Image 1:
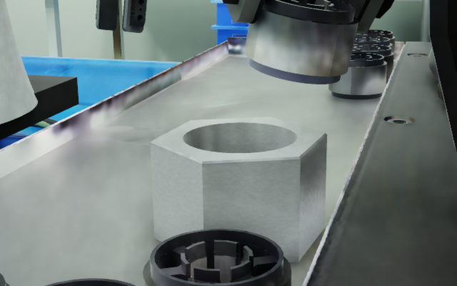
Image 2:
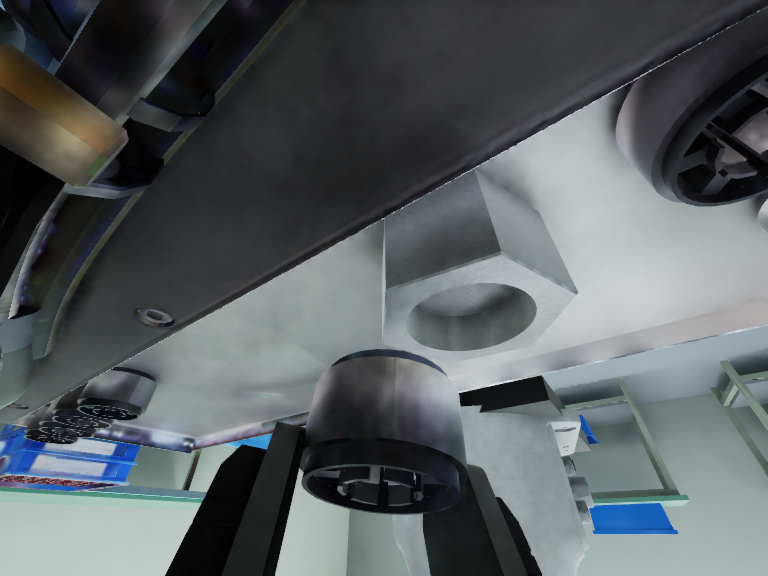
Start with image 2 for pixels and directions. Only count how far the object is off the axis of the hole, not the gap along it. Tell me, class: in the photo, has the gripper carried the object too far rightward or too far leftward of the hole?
It has carried it too far leftward.
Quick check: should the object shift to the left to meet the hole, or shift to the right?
It should shift to the right.
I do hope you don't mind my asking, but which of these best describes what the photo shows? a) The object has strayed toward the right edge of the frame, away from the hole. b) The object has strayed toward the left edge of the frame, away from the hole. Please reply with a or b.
b
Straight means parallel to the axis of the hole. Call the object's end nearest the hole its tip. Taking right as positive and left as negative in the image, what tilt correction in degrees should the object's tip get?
-3°
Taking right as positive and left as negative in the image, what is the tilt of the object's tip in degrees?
3°
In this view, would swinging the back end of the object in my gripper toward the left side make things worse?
Yes
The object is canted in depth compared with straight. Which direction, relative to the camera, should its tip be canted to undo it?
Toward the camera
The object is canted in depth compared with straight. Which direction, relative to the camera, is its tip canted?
Away from the camera
